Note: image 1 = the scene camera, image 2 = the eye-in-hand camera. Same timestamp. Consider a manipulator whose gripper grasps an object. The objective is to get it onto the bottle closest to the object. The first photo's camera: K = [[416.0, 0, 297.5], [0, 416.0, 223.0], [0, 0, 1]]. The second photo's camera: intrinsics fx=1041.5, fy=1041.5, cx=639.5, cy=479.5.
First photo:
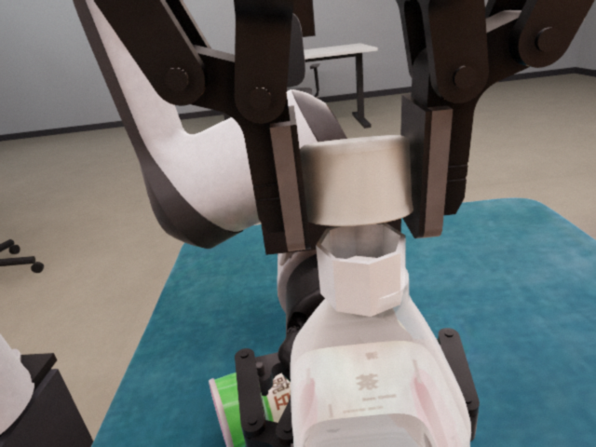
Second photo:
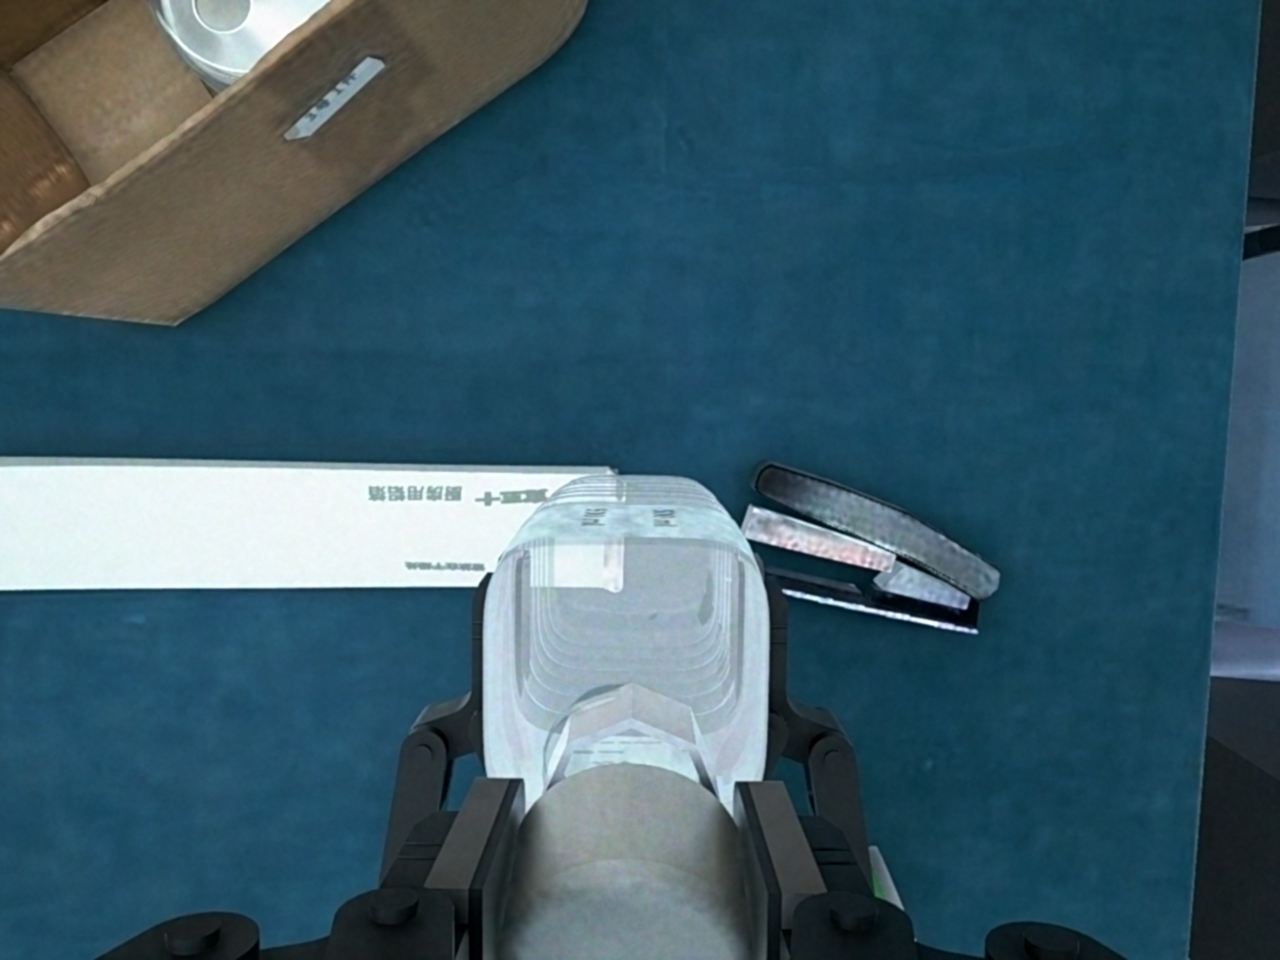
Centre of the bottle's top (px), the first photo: (360, 239)
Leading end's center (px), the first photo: (357, 212)
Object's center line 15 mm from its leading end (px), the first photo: (354, 162)
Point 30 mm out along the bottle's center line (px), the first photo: (356, 140)
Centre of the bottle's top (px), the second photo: (630, 807)
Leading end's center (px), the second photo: (628, 860)
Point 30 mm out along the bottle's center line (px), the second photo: (627, 913)
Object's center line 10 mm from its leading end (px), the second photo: (627, 912)
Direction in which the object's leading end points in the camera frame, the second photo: [0.01, -0.33, 0.94]
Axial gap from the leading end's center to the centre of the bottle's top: 6.5 mm
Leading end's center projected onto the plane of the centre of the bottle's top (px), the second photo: (629, 840)
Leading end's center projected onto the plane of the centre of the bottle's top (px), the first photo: (358, 232)
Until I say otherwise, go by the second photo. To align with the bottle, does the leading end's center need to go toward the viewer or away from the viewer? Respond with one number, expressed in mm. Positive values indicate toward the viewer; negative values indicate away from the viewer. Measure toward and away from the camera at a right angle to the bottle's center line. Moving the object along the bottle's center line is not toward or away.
5.0
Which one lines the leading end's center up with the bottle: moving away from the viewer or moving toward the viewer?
Toward
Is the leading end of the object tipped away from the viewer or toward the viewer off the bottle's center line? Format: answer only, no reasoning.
Toward
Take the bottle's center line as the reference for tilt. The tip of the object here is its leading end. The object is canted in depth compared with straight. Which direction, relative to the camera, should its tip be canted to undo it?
Away from the camera
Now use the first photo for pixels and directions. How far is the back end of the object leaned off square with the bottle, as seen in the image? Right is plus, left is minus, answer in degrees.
-1.6°
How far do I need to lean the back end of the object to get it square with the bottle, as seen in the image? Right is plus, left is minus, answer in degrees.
1.6°
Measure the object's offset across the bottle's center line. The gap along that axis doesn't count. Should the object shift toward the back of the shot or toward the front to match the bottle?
Toward the front
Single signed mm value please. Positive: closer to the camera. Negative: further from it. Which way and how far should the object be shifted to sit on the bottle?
5.0
